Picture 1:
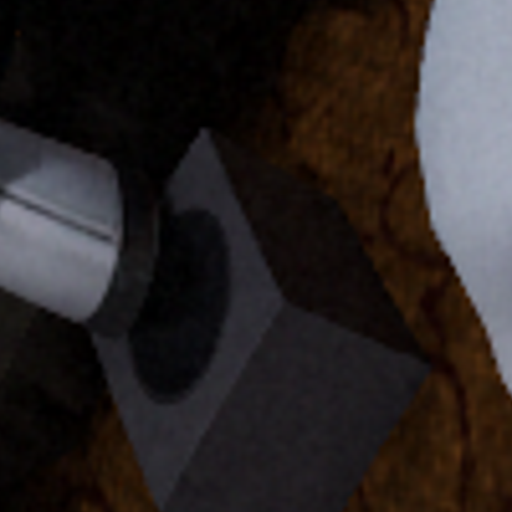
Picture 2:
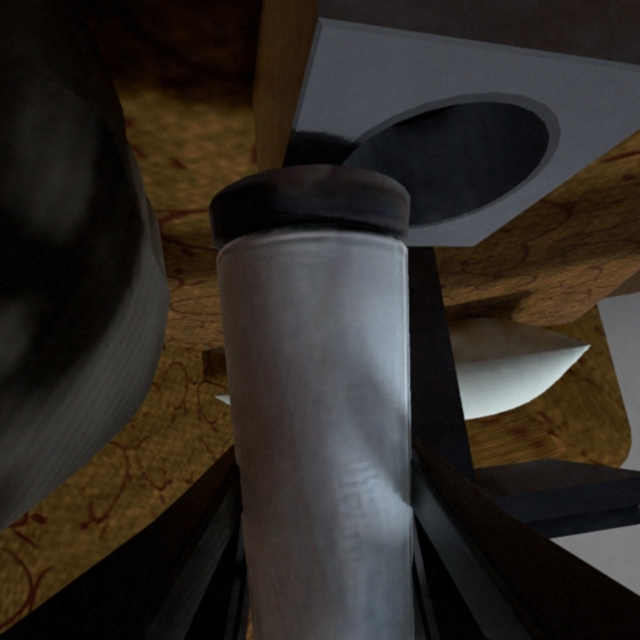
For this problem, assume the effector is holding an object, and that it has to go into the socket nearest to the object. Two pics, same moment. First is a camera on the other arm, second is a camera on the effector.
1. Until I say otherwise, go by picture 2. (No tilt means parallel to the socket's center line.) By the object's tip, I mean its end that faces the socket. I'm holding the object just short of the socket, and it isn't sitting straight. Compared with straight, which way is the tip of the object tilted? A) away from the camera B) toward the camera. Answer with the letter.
B
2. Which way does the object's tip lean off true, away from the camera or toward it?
Toward
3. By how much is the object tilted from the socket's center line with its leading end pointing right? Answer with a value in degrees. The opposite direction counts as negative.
3
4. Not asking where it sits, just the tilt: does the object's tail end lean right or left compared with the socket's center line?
left
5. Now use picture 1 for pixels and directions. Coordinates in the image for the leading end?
[122, 253]
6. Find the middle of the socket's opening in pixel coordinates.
[178, 304]
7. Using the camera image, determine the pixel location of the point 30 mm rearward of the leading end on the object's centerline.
[32, 215]
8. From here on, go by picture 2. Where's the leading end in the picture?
[310, 214]
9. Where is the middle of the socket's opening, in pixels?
[433, 179]
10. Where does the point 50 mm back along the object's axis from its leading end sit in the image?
[323, 430]
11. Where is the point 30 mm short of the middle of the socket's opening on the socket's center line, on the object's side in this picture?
[456, 299]
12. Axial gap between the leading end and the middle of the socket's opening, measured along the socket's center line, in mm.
5 mm
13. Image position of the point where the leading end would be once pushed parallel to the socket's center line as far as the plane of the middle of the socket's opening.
[308, 195]
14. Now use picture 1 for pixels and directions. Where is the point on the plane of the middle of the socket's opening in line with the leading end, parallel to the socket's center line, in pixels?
[136, 260]
